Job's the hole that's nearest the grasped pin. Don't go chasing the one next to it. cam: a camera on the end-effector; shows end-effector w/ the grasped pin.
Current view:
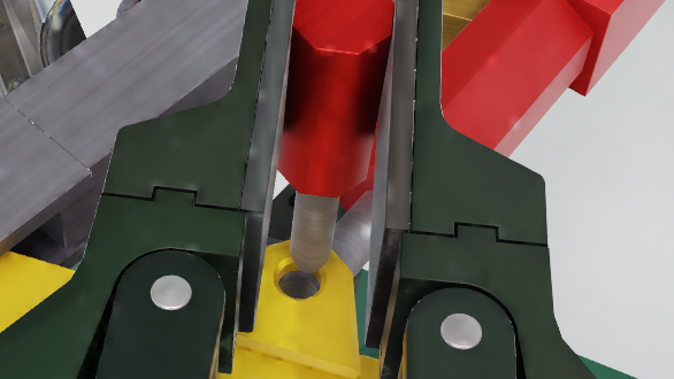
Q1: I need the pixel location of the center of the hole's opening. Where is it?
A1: (300, 278)
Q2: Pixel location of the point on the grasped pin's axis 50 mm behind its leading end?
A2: (337, 44)
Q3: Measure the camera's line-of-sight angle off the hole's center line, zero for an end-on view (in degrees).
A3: 33.9 degrees
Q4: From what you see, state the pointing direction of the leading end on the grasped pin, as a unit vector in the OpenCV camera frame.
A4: [-0.05, 0.58, 0.81]
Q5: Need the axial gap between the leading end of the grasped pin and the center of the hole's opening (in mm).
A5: 2 mm
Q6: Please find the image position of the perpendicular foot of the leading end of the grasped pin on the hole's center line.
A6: (301, 269)
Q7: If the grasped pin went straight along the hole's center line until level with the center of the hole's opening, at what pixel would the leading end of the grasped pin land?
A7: (307, 268)
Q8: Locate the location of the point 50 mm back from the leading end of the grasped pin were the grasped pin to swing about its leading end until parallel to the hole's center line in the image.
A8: (339, 22)
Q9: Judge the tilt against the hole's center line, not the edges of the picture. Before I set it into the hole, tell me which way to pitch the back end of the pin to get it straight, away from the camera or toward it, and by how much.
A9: Away from the camera by 3.9°
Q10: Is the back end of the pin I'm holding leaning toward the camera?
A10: Yes.
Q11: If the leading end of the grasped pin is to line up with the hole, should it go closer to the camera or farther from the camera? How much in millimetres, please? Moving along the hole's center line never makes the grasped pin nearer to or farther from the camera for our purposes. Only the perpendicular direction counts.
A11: closer, 2 mm
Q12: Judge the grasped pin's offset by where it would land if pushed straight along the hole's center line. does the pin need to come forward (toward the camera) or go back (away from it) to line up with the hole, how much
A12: forward, 2 mm
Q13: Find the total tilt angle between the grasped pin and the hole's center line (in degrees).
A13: 3.9 degrees
